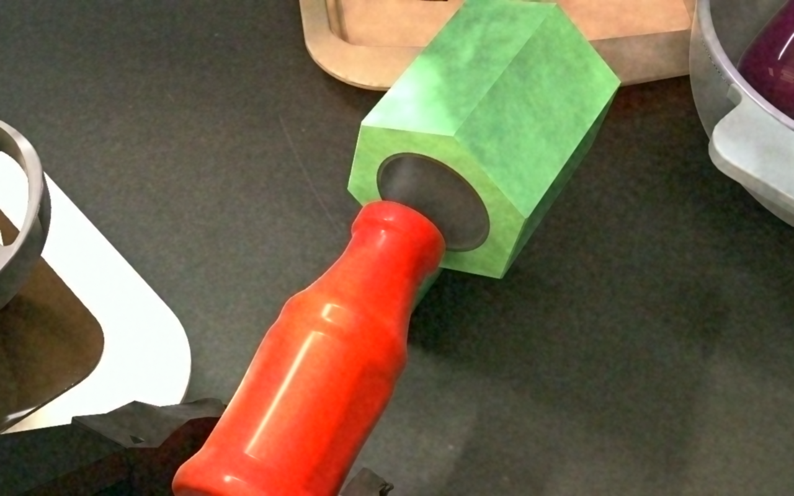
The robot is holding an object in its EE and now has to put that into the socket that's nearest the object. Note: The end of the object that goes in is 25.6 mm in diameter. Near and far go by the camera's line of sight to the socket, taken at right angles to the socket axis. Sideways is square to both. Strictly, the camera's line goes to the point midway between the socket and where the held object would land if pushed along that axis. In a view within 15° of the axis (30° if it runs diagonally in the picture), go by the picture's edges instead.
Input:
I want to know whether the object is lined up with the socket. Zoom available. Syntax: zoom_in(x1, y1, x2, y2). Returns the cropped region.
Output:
zoom_in(110, 36, 570, 496)
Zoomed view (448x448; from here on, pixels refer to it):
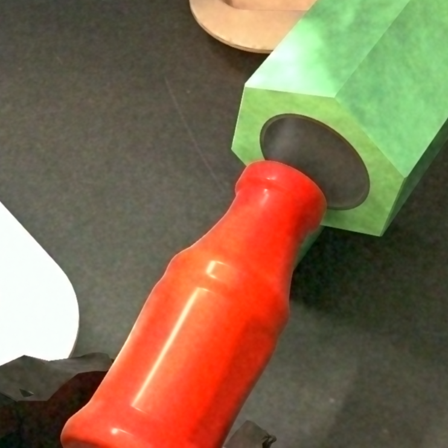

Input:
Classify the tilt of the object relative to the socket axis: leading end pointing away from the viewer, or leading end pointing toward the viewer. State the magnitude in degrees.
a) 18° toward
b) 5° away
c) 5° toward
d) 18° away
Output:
c

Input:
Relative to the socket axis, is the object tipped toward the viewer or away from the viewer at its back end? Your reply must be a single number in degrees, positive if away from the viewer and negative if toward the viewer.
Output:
5

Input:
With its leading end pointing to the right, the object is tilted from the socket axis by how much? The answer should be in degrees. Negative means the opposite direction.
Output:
-7

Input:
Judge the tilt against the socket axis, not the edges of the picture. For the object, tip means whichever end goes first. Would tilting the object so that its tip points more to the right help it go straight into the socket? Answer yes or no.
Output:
yes
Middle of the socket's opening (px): (313, 163)
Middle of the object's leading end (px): (287, 187)
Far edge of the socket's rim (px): (293, 189)
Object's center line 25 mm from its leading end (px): (238, 274)
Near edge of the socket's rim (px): (335, 134)
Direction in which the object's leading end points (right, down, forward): [0.43, -0.77, 0.47]
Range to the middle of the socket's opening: 27.5 cm
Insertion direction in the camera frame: [0.51, -0.66, 0.55]
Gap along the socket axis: 10 mm
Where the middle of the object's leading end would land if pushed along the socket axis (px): (308, 160)
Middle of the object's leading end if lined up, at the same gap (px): (292, 190)
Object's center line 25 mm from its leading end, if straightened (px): (229, 262)
